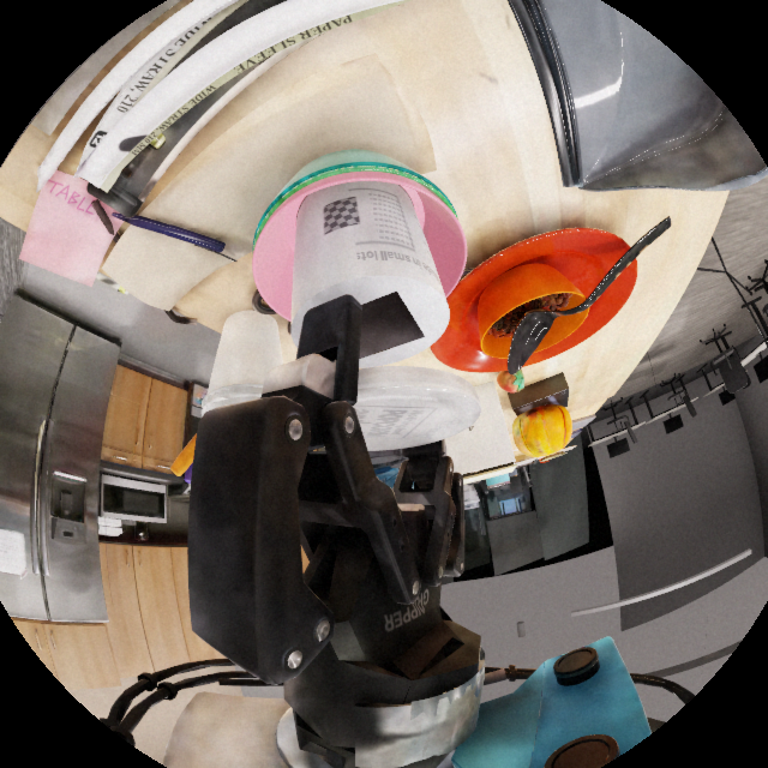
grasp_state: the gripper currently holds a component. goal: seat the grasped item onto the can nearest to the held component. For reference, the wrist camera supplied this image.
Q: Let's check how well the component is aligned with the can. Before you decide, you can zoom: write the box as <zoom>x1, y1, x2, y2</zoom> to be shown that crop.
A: <zoom>240, 140, 580, 480</zoom>
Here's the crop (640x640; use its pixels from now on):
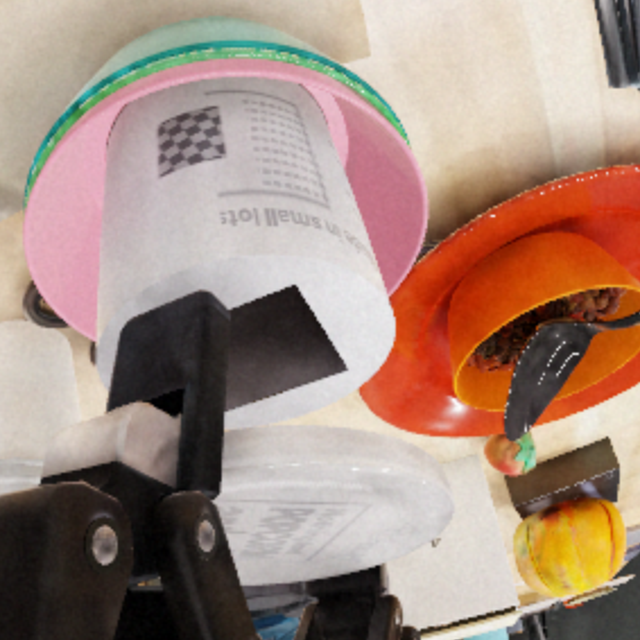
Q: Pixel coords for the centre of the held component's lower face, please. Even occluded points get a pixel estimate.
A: x=270, y=510
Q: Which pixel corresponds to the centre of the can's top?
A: x=248, y=361
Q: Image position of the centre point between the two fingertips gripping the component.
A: x=280, y=371
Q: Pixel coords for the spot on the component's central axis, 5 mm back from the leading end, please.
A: x=271, y=532
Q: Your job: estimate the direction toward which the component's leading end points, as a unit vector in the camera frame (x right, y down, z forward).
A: [-0.07, -0.90, 0.43]
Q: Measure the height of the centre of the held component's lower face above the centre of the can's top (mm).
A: 39 mm
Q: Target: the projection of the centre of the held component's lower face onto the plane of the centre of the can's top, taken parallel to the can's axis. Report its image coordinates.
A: x=246, y=364
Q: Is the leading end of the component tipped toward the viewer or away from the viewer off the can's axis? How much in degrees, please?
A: Away, 2°
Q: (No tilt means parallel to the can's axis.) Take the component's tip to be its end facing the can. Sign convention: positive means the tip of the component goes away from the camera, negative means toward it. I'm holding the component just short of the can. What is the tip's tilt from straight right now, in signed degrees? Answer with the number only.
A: 2
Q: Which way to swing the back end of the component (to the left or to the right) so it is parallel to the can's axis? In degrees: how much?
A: Right, 5°
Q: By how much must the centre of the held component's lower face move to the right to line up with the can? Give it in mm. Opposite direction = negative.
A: +1
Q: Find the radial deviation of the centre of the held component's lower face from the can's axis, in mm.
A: 1 mm
